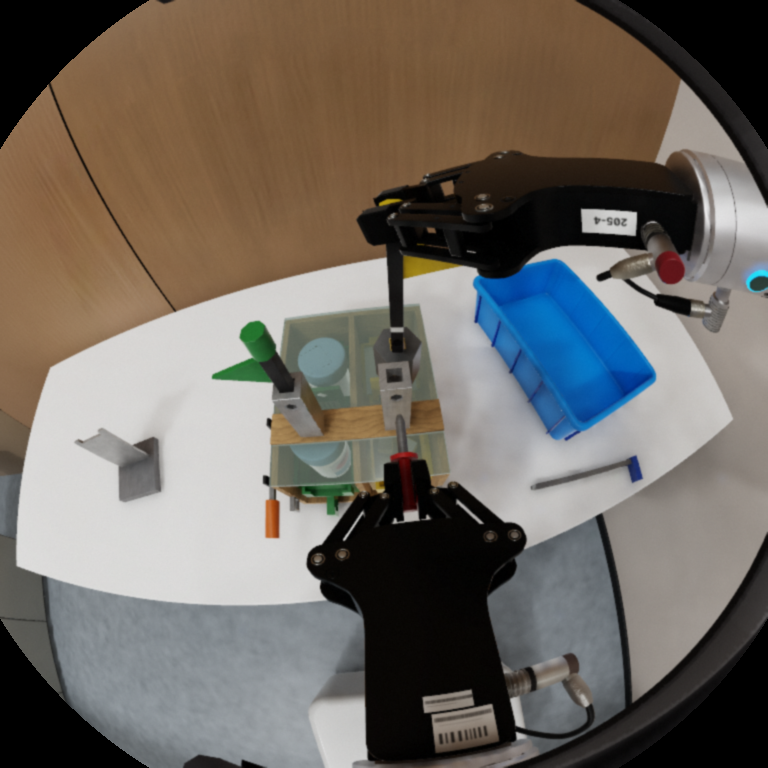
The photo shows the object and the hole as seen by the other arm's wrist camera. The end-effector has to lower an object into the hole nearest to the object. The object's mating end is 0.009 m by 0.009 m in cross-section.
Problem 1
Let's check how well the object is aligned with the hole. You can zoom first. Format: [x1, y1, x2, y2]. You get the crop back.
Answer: [330, 290, 430, 390]
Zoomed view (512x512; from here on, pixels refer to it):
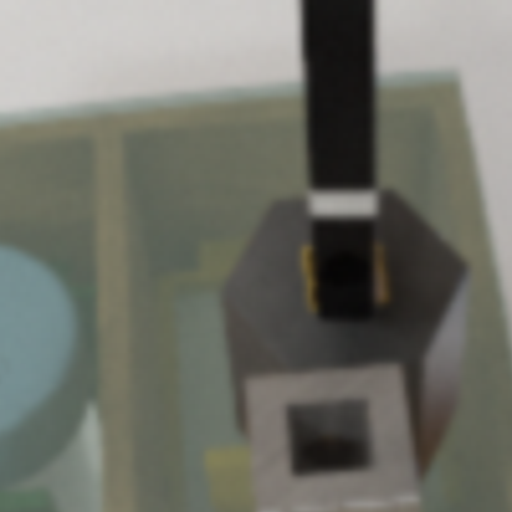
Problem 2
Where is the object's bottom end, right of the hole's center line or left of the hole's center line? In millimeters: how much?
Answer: 0.0 mm
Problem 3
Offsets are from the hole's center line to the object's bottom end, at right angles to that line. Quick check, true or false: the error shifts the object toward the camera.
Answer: True
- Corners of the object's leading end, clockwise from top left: (320, 282), (372, 282), (373, 324), (319, 324)
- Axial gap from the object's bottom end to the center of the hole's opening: 0.8 mm
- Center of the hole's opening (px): (345, 275)
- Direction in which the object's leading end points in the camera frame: [0.05, 0.50, 0.86]
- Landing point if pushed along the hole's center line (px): (346, 306)
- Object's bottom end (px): (346, 303)
